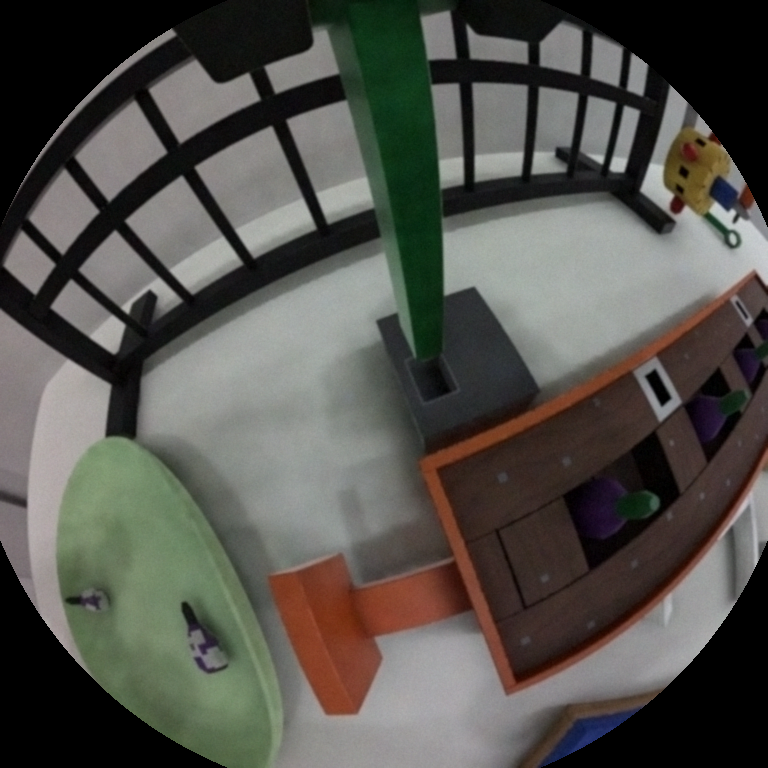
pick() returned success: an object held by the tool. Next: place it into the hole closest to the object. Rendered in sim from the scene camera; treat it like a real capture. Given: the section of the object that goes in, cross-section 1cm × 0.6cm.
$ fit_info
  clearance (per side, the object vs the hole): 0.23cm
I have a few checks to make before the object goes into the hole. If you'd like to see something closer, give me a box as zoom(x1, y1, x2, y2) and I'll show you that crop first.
zoom(300, 250, 570, 520)
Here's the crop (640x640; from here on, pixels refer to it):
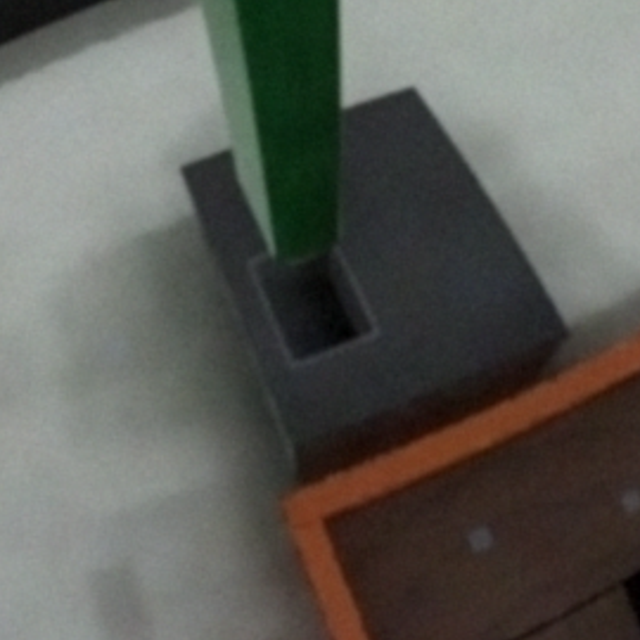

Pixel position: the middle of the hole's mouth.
(311, 296)

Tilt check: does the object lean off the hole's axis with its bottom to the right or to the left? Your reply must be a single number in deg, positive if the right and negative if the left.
0

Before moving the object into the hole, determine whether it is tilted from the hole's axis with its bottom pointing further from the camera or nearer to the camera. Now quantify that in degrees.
Nearer, 1 deg

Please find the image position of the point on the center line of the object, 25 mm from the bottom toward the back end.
(268, 37)

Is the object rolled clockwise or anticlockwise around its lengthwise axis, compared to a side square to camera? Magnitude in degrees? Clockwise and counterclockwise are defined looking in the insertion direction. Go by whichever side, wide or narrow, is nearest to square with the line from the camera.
Anticlockwise, 17 deg

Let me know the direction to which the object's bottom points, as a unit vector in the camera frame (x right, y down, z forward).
[0.17, 0.42, 0.89]

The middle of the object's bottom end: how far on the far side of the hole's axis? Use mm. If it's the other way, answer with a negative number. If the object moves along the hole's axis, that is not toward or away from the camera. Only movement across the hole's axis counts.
-4

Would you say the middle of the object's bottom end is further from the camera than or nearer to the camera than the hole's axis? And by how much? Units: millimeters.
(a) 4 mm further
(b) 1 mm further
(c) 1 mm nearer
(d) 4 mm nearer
d

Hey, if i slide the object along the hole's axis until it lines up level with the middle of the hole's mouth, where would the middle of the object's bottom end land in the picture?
(300, 324)

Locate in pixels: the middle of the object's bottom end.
(291, 237)

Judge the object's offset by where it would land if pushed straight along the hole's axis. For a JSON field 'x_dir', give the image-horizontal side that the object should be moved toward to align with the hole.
right

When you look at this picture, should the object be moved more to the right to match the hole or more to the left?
right
